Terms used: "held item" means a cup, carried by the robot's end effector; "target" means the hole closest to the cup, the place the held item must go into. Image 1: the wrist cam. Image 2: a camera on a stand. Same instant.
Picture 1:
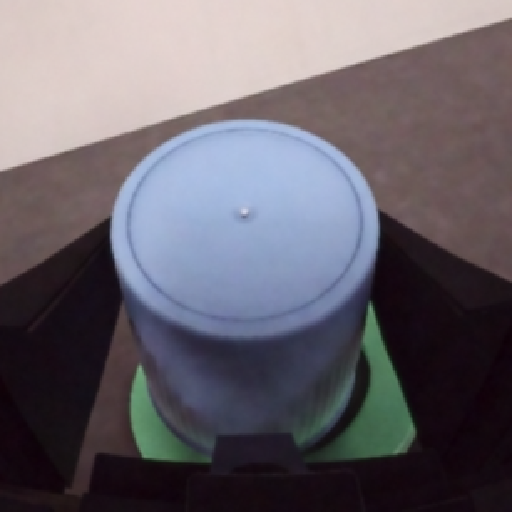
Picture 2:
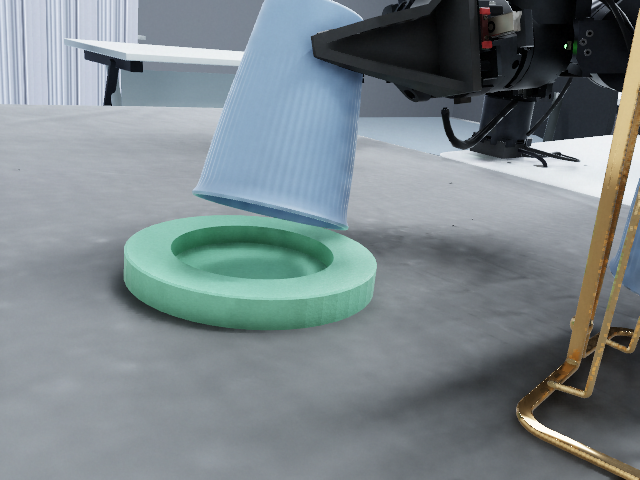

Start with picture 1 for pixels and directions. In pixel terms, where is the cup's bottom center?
[249, 363]
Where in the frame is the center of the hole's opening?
[270, 375]
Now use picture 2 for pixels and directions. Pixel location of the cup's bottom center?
[270, 213]
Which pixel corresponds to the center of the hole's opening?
[253, 249]
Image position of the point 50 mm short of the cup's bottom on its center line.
[290, 121]
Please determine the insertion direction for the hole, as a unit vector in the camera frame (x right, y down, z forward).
[-0.10, 0.95, 0.30]
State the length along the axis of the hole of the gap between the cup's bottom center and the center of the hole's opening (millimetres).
21 mm
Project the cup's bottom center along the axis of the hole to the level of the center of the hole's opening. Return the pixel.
[267, 251]
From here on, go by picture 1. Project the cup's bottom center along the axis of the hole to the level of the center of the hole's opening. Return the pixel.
[261, 388]
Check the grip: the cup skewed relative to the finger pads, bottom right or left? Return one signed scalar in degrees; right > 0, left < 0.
+1
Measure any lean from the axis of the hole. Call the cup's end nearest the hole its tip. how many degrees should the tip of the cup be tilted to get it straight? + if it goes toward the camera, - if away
+19°
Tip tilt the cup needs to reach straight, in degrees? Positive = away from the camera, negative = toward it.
-19°
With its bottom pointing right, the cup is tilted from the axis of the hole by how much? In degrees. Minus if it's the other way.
-7
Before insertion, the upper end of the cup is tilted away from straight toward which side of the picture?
Right
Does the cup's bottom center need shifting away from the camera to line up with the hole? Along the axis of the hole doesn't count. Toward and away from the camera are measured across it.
yes
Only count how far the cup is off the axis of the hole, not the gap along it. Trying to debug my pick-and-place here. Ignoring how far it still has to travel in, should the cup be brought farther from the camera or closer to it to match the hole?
Farther
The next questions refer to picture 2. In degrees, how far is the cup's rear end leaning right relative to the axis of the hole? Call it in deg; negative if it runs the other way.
+8
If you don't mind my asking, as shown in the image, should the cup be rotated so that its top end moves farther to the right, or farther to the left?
Its top end should move 8° farther to the left.
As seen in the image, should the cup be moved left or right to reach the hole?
Left
